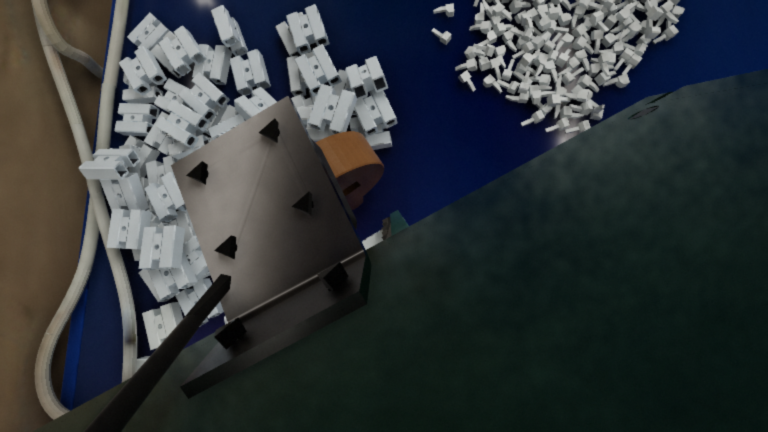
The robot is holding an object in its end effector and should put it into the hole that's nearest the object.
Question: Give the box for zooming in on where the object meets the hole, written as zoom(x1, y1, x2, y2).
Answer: zoom(290, 160, 430, 300)
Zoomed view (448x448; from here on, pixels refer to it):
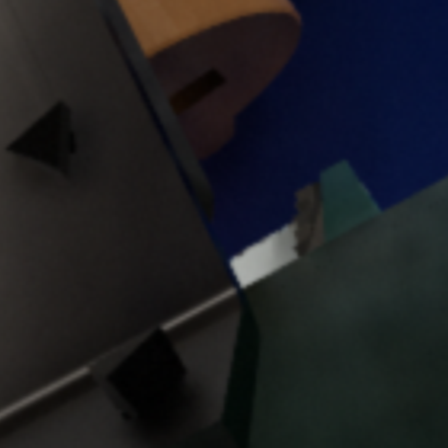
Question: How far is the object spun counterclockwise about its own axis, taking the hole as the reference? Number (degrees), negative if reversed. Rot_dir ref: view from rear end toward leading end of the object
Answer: 2
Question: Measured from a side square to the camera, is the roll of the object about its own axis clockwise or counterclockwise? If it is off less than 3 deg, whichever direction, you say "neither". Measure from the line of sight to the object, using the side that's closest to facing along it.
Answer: counterclockwise
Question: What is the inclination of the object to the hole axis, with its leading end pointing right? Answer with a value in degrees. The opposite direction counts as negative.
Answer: 5
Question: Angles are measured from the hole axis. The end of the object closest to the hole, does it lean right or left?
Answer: It leans right.
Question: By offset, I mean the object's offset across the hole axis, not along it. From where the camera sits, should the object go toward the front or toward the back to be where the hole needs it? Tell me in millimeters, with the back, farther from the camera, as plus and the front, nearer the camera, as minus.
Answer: -5.2 mm
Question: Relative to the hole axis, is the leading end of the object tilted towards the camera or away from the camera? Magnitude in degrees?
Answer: 7 deg away
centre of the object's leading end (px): (260, 248)
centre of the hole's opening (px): (157, 117)
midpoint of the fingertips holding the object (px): (280, 296)
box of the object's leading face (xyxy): [191, 207, 328, 287]
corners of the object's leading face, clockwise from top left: (191, 280), (316, 207), (328, 218), (208, 287)
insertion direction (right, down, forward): [-0.54, -0.82, 0.19]
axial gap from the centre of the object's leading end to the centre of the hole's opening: 22.6 mm
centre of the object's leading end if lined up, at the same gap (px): (244, 252)
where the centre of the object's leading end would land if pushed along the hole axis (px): (176, 118)
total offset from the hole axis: 5.7 mm
